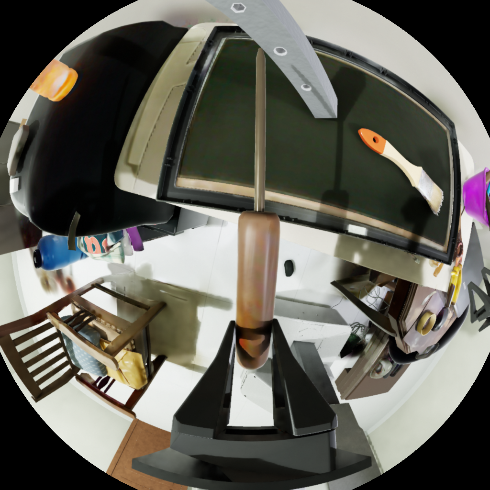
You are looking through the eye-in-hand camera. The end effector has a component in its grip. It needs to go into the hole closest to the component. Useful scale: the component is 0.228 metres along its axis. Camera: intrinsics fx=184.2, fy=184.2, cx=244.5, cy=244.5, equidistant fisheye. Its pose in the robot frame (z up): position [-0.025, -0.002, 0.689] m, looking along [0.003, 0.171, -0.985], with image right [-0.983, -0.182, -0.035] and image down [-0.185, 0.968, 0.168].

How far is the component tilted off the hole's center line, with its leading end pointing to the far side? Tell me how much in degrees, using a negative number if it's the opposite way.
-7
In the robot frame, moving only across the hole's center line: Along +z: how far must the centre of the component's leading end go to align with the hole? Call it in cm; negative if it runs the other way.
-0.98
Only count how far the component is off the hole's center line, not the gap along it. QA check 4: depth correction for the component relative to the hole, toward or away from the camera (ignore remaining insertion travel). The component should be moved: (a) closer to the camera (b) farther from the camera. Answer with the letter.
b
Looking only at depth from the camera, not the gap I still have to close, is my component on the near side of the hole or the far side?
It's on the near side.
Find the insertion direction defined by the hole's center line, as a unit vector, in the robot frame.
[0.00, -1.00, 0.00]
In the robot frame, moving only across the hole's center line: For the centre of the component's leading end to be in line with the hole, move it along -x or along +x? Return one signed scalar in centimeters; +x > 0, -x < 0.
-1.21
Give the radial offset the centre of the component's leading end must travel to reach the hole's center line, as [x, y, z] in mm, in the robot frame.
[-12.1, 0.0, -9.8]
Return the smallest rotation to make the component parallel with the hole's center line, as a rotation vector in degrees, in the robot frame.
[7, 0, -9]
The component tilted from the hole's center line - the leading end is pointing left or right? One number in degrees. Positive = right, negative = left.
-10
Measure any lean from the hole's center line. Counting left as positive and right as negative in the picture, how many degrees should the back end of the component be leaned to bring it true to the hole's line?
10°
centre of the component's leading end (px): [260, 48]
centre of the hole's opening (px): [280, 51]
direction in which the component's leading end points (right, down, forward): [0.02, -0.96, -0.29]
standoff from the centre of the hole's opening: 1.28 cm
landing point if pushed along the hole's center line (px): [263, 39]
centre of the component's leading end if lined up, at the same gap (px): [278, 61]
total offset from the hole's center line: 1.55 cm
